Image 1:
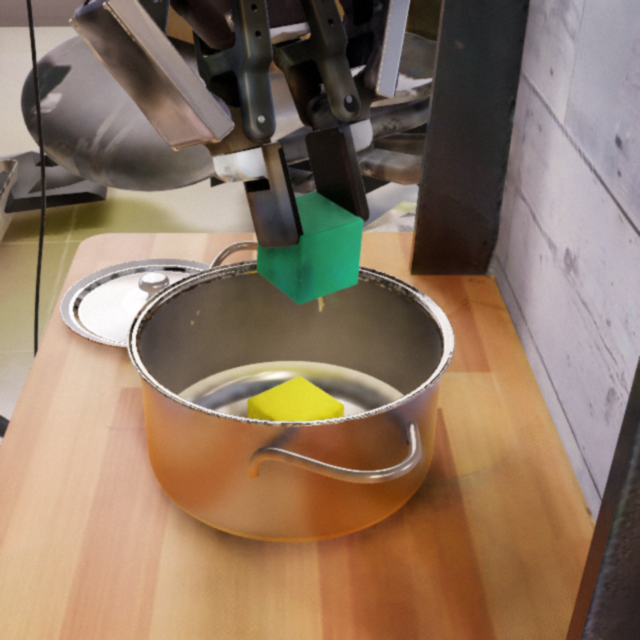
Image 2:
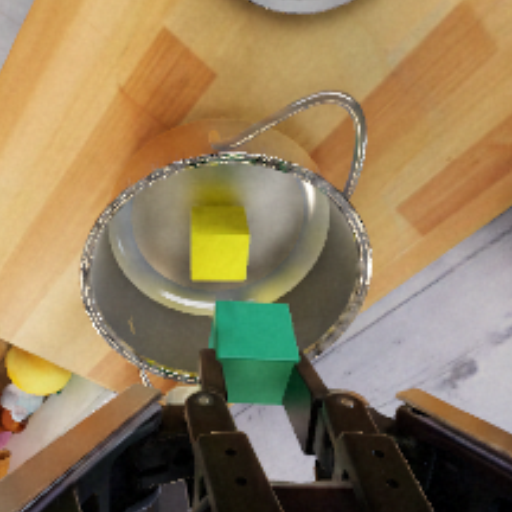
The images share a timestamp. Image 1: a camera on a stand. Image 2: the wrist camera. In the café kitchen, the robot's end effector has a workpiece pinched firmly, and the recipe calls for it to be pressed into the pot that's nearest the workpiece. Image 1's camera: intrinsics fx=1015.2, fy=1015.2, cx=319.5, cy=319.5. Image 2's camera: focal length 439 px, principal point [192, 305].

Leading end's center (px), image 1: [306, 278]
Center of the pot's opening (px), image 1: [291, 331]
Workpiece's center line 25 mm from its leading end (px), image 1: [310, 222]
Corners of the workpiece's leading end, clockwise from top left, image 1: [255, 272], [314, 252], [358, 284], [298, 306]
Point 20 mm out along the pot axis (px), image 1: [291, 287]
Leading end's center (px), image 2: [246, 325]
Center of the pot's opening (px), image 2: [224, 293]
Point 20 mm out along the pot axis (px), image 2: [227, 323]
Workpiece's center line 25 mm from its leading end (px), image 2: [251, 374]
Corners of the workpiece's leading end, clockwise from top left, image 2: [215, 298], [288, 302], [273, 349], [208, 346]
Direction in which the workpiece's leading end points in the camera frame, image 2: [0.00, -0.71, 0.71]
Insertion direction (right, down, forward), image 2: [-0.01, -0.65, 0.76]
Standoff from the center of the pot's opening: 21.5 mm
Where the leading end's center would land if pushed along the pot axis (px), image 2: [241, 293]
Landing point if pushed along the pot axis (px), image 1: [306, 325]

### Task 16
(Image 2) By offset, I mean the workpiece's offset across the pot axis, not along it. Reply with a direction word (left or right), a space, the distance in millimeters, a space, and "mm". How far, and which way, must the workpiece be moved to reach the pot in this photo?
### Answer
left 7.7 mm

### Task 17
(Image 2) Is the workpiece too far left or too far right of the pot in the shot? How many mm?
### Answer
Right, 7.7 mm

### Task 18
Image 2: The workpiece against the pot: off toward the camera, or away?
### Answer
away

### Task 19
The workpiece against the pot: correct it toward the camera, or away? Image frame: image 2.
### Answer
toward the camera

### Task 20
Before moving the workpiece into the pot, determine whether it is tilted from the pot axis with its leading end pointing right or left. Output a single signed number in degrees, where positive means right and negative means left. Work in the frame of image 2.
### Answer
1.4

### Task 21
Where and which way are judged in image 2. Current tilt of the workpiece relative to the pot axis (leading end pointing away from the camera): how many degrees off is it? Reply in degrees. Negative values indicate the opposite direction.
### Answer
-4.4

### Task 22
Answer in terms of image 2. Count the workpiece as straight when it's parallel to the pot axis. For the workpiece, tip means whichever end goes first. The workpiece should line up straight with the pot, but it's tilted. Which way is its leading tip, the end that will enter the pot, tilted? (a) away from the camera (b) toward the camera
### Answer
b

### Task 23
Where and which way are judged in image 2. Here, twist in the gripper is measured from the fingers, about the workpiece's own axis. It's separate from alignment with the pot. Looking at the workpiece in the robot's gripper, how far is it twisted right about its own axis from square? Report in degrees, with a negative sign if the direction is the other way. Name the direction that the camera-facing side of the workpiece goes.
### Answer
1.9
